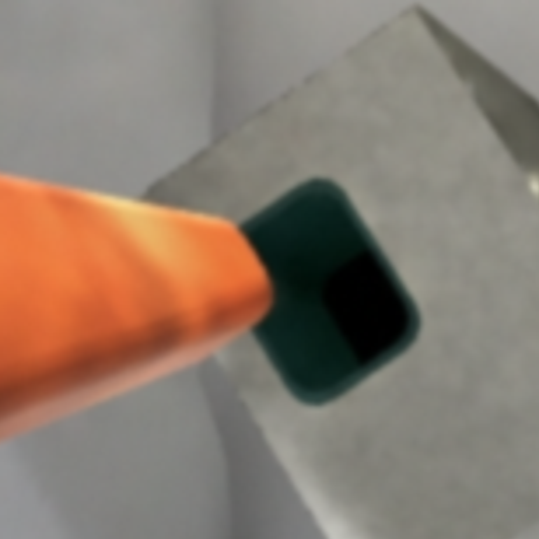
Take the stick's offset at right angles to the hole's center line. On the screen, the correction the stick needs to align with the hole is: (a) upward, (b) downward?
(a) upward
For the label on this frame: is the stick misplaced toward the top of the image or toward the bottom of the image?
Bottom
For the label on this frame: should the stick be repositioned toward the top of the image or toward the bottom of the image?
Top
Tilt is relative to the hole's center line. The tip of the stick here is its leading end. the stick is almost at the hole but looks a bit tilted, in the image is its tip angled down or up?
its tip is angled up.
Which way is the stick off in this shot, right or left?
It's off to the right.
